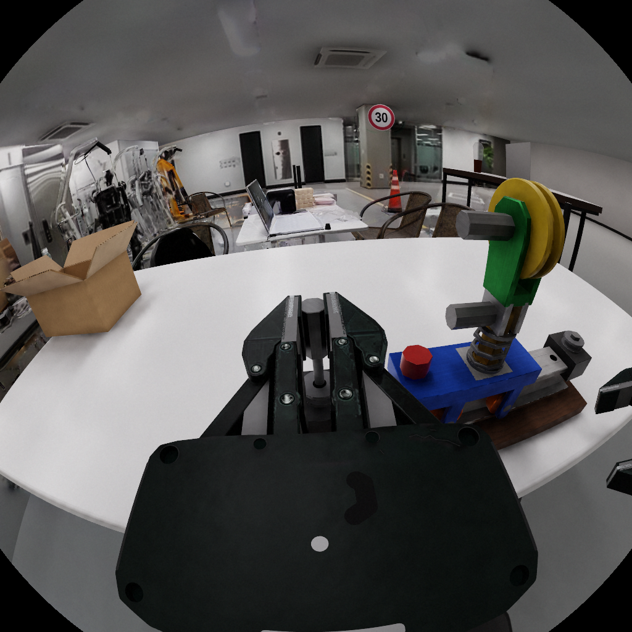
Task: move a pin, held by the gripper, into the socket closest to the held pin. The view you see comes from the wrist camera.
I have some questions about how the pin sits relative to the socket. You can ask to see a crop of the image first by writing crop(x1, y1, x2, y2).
crop(270, 330, 370, 430)
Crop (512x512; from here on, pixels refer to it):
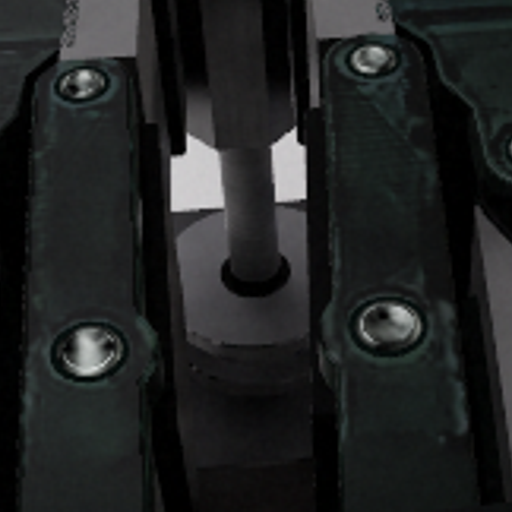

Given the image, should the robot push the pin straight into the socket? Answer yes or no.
Yes. It's lined up and straight, so slide it straight in.
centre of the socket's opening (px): (255,272)
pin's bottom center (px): (255,269)
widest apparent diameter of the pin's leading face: 50 px
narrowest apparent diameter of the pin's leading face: 36 px
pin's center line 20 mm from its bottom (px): (244,148)
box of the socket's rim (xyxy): [225, 250, 285, 294]
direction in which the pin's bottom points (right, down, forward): [0.07, 0.83, 0.55]
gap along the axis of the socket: 1.0 mm
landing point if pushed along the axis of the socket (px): (256,274)
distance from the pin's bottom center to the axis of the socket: 0.5 mm
